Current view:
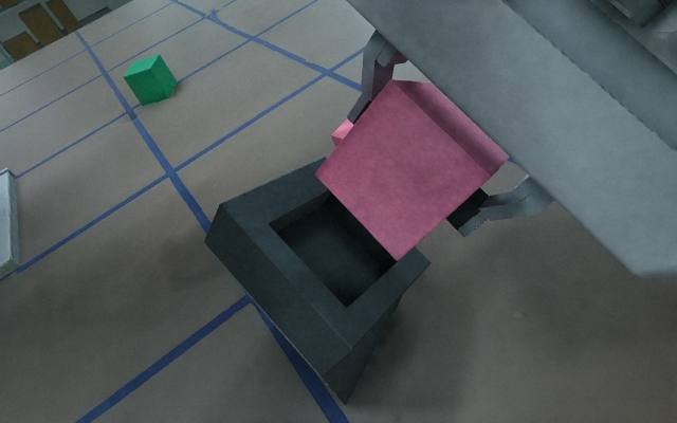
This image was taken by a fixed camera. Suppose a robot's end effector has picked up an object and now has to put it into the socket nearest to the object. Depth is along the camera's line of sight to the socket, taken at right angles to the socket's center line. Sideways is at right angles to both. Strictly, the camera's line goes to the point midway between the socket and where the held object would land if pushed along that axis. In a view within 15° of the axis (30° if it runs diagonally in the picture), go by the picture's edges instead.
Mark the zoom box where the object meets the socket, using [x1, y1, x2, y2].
[200, 90, 500, 390]
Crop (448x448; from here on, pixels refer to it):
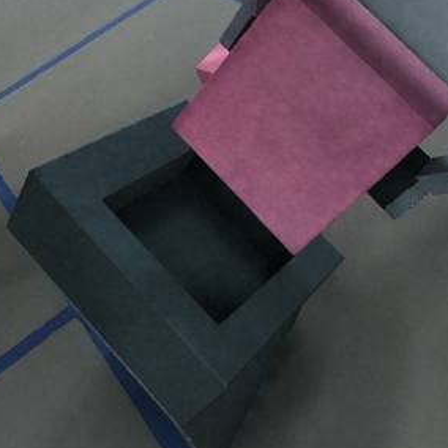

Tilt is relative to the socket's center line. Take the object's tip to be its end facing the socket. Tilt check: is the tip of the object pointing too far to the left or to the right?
left

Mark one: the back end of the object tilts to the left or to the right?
right

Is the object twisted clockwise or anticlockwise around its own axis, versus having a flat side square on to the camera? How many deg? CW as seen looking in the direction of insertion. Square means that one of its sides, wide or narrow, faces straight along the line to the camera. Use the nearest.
clockwise, 7 degrees

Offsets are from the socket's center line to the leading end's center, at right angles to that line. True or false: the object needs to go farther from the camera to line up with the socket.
False

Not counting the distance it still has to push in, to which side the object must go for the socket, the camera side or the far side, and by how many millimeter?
To the camera side, 4.5 mm.

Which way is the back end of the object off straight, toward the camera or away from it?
Away from the camera, by 12°.

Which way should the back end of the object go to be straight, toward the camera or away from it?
Toward the camera, by 12°.

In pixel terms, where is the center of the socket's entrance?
[209, 225]

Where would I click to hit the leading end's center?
[266, 170]

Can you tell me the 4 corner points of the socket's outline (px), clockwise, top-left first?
[101, 199], [201, 143], [304, 247], [219, 328]

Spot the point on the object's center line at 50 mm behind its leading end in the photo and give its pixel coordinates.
[363, 67]

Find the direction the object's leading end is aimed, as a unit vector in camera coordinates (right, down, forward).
[-0.57, 0.65, 0.50]

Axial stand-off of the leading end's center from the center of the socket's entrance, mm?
34.5 mm

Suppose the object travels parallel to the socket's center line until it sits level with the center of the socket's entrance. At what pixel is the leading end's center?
[221, 224]

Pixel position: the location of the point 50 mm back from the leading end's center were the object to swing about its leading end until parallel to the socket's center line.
[349, 70]

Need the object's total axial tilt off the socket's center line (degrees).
12 degrees
